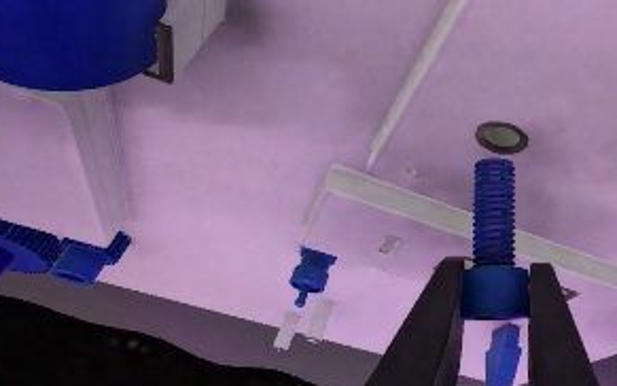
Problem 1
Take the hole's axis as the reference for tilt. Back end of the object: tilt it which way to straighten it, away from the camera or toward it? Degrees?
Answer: Toward the camera, 14°
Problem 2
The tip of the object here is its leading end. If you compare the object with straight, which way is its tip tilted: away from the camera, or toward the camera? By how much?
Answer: Toward the camera, 14 degrees
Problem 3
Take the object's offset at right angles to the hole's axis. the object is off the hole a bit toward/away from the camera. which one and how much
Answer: toward, 10 mm
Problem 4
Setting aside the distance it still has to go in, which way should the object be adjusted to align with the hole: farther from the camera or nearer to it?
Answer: Farther
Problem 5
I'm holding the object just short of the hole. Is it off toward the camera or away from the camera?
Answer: It's off toward the camera.
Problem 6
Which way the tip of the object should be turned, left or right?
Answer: It should be turned to the right.
